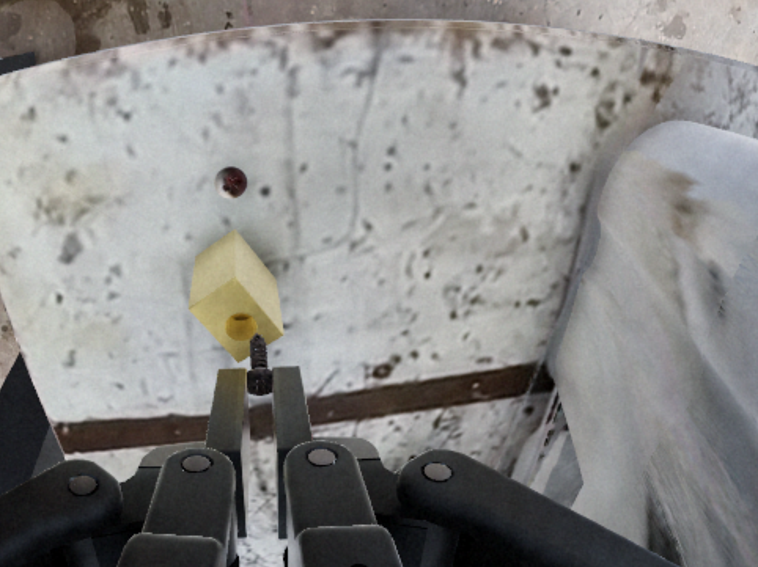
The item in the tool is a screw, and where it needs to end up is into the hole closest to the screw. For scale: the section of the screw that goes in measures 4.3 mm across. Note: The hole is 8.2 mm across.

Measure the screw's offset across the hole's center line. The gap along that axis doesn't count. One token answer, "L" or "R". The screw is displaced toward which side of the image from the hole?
R
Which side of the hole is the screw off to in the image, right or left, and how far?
Right, 4.0 mm
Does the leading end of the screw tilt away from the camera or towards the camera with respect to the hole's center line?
towards
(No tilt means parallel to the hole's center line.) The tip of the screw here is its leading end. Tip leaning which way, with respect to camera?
Toward the camera.
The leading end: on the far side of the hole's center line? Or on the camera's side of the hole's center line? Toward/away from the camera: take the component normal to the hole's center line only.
far side
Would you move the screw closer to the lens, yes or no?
Yes
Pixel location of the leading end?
(256, 334)
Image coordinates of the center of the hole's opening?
(240, 327)
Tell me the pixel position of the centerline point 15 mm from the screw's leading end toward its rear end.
(259, 382)
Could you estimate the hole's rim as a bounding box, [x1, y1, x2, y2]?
[224, 313, 256, 340]
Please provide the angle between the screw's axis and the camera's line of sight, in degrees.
50 deg
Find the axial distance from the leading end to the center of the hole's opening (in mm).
1.4 mm
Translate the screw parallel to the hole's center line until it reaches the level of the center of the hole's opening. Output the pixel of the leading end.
(256, 331)
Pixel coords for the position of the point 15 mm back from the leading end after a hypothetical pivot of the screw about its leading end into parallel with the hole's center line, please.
(259, 369)
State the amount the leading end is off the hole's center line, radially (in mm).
4.2 mm
